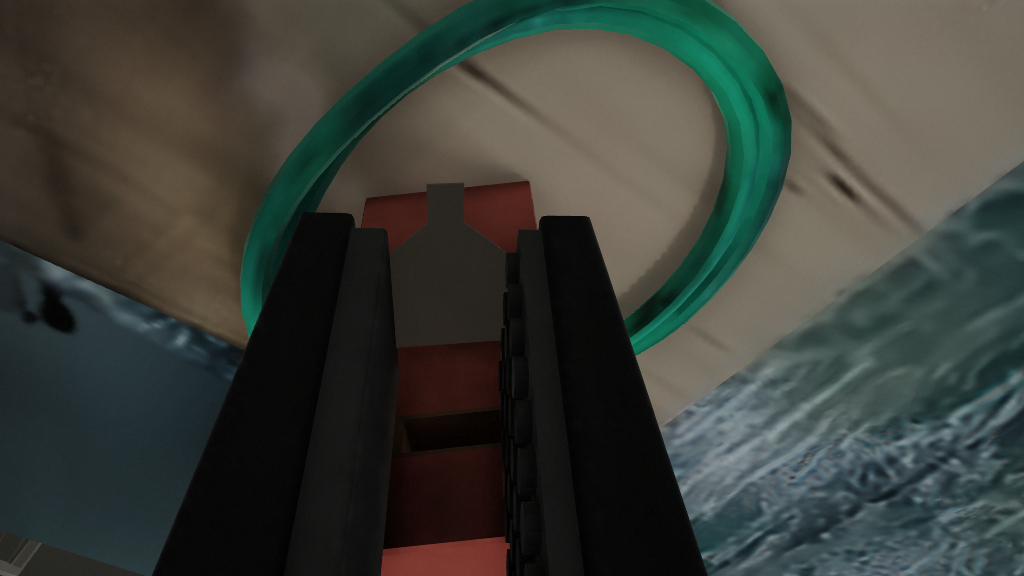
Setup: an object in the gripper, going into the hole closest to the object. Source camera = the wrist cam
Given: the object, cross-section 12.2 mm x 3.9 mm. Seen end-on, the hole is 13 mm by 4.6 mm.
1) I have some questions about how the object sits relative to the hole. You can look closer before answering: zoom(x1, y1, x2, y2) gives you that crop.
zoom(150, 120, 590, 560)
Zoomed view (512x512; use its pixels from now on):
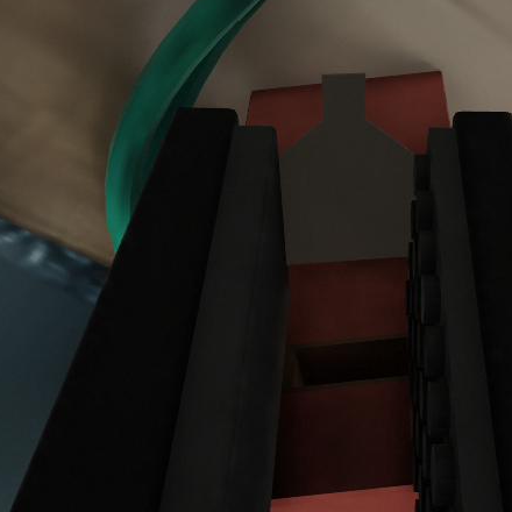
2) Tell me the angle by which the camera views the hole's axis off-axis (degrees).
40
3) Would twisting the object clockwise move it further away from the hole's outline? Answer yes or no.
No
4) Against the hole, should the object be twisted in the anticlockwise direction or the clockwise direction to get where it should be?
clockwise
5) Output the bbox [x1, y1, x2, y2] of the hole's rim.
[292, 334, 430, 387]
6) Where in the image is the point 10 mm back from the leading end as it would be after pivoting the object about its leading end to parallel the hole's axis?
(329, 184)
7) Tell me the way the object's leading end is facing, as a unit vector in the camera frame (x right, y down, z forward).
[-0.05, 0.76, 0.64]
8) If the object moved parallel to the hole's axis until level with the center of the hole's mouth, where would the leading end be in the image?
(364, 359)
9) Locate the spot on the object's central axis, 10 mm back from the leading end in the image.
(346, 184)
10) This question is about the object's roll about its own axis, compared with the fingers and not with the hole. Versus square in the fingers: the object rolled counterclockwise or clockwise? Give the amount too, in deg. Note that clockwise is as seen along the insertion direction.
6 degrees counterclockwise
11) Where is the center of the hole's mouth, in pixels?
(361, 360)
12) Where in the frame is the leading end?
(346, 274)
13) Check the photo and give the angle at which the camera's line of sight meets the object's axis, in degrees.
44
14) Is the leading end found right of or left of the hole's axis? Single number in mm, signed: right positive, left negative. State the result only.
0.3
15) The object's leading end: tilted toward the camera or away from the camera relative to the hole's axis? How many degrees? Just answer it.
2 degrees away
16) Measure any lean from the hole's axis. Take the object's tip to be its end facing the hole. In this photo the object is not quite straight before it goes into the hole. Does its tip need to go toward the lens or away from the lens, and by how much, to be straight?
Toward the lens, 2°
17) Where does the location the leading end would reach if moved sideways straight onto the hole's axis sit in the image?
(343, 274)
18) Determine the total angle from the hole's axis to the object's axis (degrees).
8
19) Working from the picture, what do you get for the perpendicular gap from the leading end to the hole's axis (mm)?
0.3
